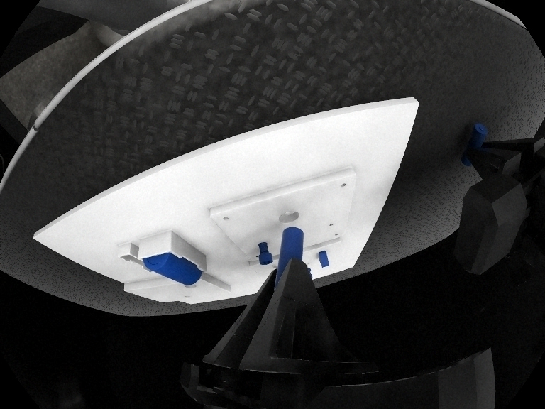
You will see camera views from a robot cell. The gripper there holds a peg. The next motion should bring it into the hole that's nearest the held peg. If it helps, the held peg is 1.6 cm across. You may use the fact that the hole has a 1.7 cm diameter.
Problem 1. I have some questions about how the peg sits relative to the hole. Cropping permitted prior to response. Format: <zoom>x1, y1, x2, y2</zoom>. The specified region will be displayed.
<zoom>230, 180, 330, 280</zoom>
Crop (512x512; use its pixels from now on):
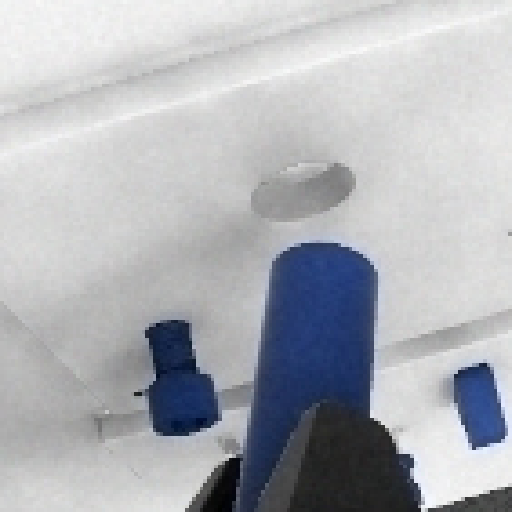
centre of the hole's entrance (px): [303, 193]
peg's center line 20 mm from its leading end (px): [312, 388]
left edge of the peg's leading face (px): [270, 279]
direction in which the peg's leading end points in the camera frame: [0.14, -0.67, 0.73]
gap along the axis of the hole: 17.7 mm
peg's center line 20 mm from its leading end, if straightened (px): [357, 401]
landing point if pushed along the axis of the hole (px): [296, 175]
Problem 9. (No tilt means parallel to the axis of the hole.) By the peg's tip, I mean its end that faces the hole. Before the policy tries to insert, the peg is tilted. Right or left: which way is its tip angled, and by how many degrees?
Right, 15.7 degrees
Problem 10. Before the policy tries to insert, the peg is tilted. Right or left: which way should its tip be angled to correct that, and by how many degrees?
Left, 15.7 degrees
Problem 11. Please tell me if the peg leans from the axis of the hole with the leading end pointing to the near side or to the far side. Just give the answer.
far side
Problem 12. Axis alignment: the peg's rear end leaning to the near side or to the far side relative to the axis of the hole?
near side
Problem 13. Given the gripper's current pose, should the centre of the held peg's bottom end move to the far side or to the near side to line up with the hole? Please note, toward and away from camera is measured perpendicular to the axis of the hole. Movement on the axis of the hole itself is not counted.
far side
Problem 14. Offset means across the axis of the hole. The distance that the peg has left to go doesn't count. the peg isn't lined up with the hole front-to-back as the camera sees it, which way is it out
forward, toward the camera
